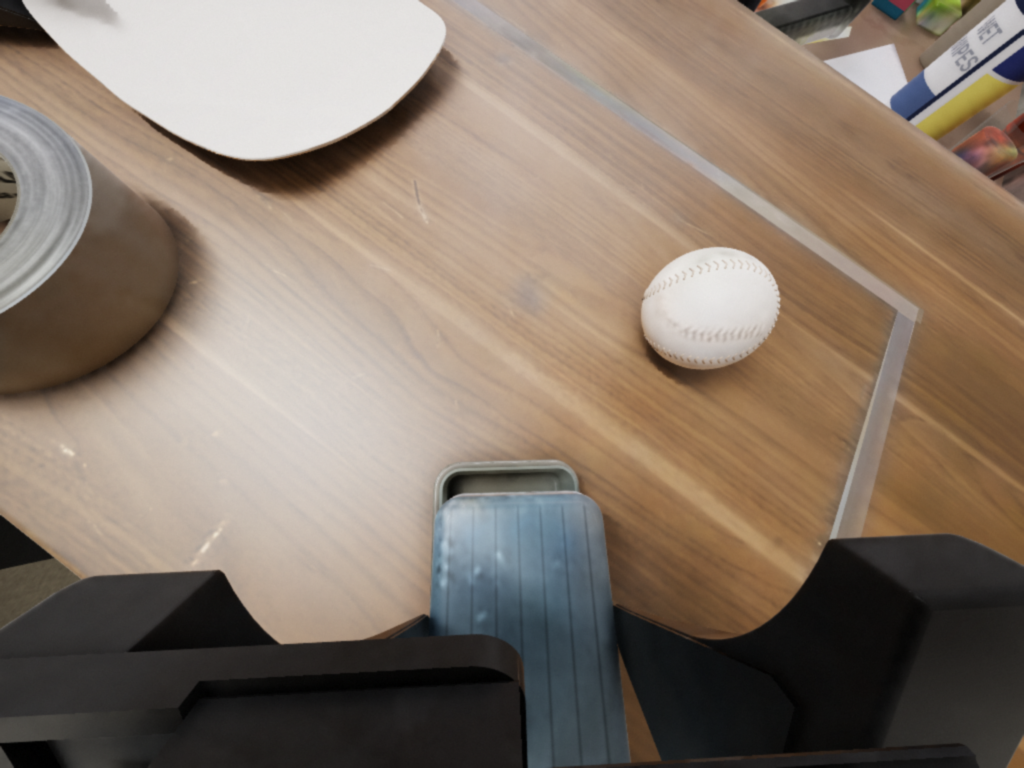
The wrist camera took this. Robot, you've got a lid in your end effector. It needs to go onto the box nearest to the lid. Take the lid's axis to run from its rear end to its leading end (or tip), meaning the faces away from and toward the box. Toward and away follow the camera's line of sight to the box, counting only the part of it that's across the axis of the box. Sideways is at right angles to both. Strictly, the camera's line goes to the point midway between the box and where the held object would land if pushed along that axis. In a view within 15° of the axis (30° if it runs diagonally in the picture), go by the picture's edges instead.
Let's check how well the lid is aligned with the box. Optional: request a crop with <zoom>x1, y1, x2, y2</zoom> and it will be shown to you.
<zoom>260, 208, 820, 768</zoom>
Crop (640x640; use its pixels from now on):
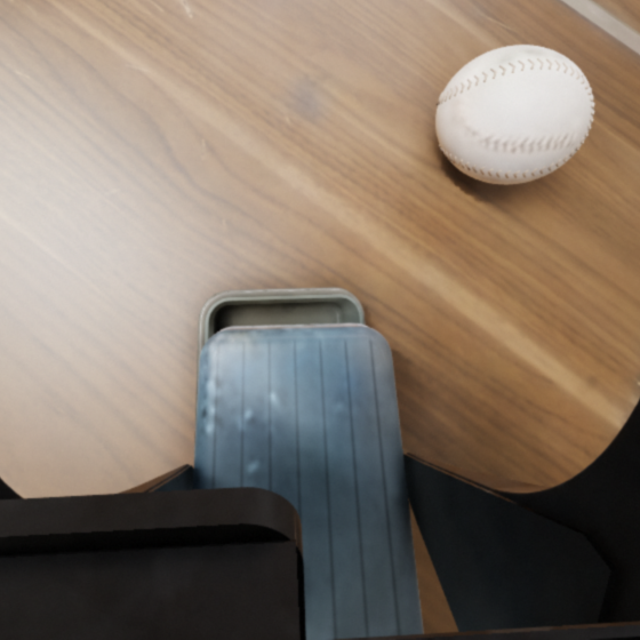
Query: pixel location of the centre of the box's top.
(290, 433)
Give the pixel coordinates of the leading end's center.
(298, 486)
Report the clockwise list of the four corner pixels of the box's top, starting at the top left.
(204, 297), (361, 292), (384, 585), (197, 616)
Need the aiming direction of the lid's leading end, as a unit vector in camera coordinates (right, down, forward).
[0.00, 0.35, 0.94]
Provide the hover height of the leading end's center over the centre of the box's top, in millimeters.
12.0 mm
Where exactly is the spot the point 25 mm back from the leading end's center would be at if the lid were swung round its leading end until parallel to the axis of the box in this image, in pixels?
(313, 522)
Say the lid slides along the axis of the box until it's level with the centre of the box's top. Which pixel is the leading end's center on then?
(293, 472)
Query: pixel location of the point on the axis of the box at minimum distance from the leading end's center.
(295, 443)
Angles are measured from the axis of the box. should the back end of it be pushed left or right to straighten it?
right
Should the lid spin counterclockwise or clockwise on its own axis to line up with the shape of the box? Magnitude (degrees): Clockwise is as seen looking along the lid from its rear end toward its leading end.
Counterclockwise, 1°
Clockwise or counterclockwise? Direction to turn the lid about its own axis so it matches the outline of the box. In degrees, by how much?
Counterclockwise, 1°
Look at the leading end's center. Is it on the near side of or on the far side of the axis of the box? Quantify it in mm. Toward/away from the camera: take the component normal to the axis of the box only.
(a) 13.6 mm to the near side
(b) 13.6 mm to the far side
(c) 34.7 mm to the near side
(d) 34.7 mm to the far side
b
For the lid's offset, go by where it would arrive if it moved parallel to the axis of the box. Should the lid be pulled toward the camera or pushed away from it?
pulled
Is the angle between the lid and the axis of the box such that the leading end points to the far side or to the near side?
Far side
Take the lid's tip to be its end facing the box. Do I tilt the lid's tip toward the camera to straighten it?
Yes.
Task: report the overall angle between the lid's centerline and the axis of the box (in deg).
11°
